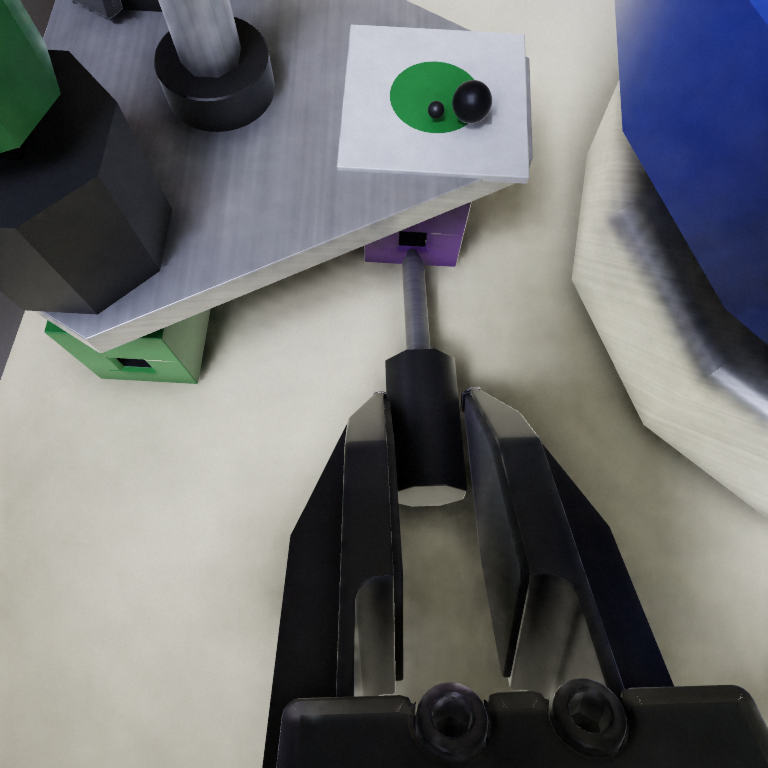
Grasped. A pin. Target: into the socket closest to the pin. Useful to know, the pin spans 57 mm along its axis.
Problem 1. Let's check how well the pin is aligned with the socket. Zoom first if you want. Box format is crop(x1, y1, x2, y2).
crop(320, 220, 510, 410)
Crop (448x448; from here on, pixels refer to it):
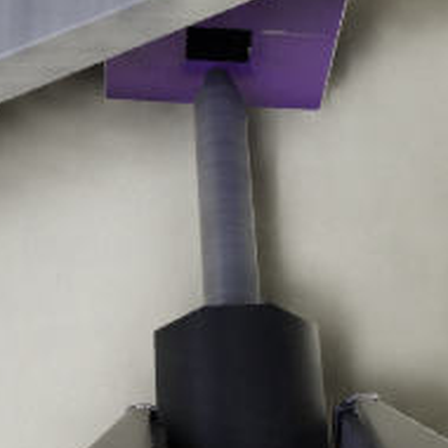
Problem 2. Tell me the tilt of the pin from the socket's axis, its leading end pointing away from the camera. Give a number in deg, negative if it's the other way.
+6
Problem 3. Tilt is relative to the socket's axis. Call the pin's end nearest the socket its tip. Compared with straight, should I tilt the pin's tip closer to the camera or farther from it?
Closer to the camera.
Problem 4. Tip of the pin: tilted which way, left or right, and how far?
5° to the left
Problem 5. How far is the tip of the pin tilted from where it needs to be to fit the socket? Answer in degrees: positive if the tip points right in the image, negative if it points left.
-5°
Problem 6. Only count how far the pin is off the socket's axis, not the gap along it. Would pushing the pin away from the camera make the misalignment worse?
Yes
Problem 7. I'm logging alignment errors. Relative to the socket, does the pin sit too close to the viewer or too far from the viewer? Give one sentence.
It sits too far from the viewer.
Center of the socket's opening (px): (218,49)
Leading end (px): (216,71)
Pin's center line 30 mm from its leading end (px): (234,348)
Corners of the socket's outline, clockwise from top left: (186,29), (252,32), (248,69), (185,66)
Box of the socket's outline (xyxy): [185, 29, 252, 69]
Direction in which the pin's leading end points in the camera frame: [-0.03, -0.90, 0.44]
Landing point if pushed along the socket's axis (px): (217,58)
